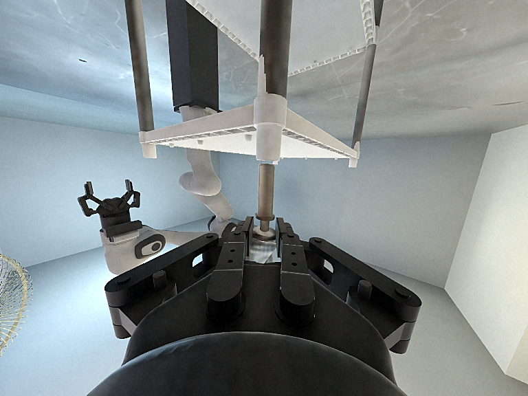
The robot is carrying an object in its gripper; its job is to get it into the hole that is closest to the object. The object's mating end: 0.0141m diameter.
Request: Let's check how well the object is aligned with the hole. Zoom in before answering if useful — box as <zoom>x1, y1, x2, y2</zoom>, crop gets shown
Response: <zoom>210, 130, 310, 230</zoom>
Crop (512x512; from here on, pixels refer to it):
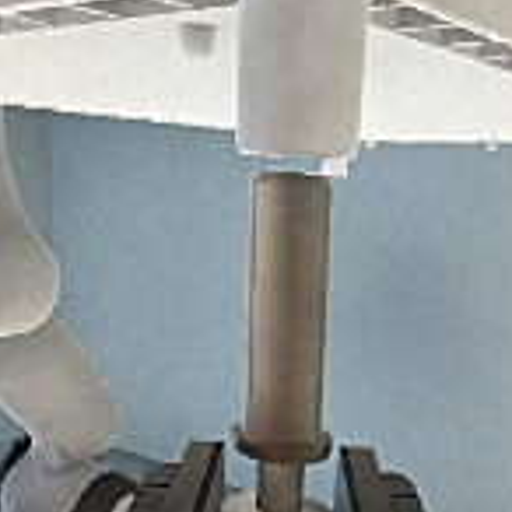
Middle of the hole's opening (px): x=296, y=155
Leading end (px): x=292, y=169
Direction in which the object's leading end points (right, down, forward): [0.07, -0.95, -0.31]
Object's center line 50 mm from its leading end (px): x=272, y=443
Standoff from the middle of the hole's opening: 2 mm
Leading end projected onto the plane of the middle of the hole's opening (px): x=292, y=155

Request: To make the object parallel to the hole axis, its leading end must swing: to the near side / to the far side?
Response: Far side

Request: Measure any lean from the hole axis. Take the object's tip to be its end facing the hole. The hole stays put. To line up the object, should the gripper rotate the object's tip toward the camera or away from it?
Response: Rotate the tip 6° away from the camera.
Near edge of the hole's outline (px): x=297, y=154
